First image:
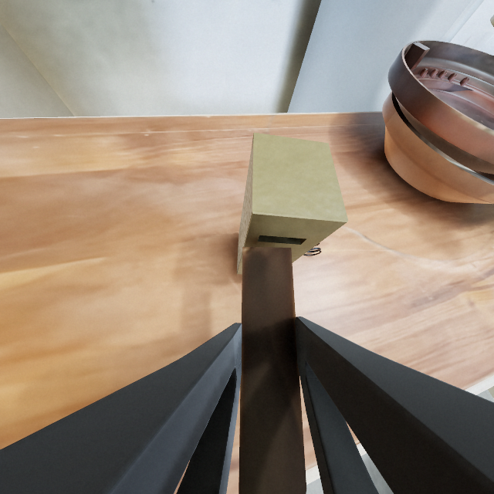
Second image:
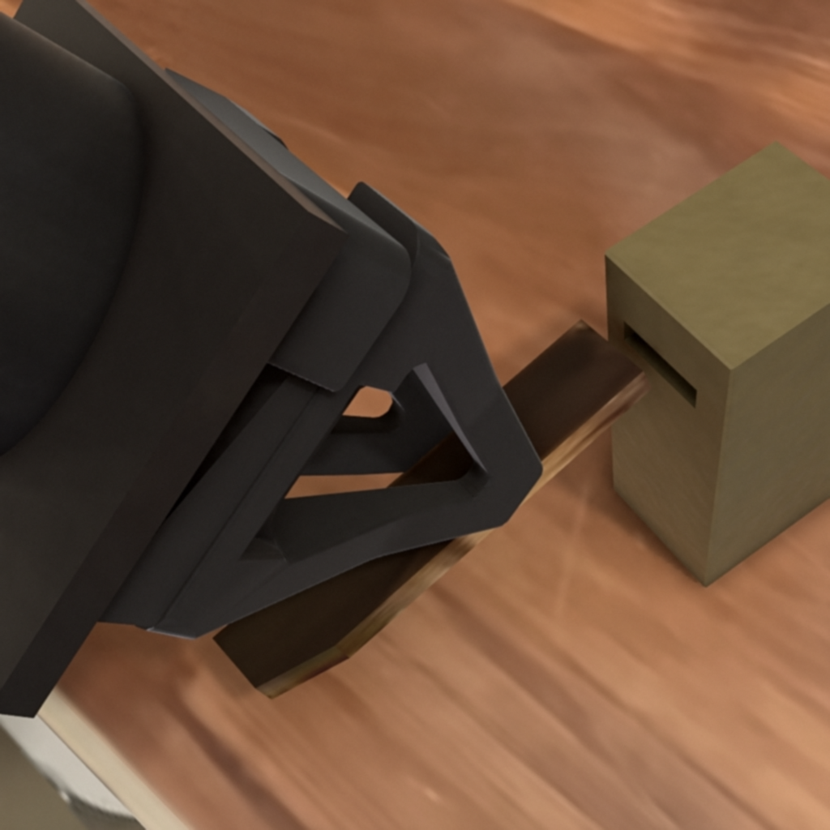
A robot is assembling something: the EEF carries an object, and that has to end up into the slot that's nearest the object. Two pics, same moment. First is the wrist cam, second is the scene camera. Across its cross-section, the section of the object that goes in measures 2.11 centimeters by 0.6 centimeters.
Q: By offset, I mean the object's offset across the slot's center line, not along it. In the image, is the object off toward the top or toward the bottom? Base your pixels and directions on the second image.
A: Top

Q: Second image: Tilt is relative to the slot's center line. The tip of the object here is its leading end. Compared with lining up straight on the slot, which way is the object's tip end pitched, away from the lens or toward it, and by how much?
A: Toward the lens, 8°

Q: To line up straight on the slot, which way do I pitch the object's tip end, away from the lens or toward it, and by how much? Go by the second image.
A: Away from the lens, 8°

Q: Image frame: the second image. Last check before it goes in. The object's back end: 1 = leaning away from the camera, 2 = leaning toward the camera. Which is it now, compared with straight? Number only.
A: 1

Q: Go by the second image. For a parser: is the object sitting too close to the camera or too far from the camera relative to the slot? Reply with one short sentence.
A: It is too far from the camera.

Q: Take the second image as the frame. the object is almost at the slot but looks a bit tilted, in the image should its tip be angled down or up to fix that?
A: its tip should be angled down.

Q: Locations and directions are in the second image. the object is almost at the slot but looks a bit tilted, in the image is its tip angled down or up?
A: its tip is angled up.
